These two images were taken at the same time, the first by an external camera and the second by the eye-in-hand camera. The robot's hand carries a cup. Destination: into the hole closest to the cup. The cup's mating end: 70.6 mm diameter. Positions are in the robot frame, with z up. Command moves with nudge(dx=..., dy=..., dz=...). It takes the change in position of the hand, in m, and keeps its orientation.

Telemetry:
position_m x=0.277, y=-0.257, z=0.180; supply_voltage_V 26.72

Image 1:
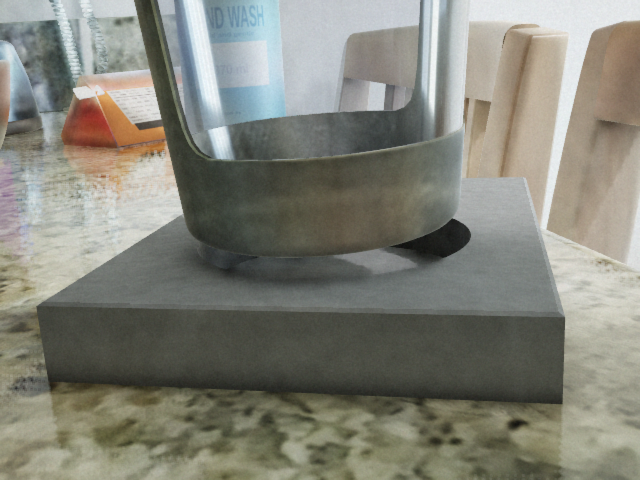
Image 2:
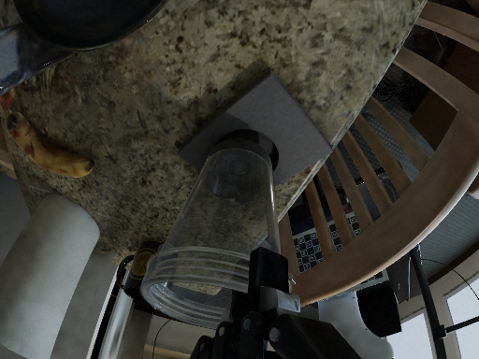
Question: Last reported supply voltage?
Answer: 26.72 V
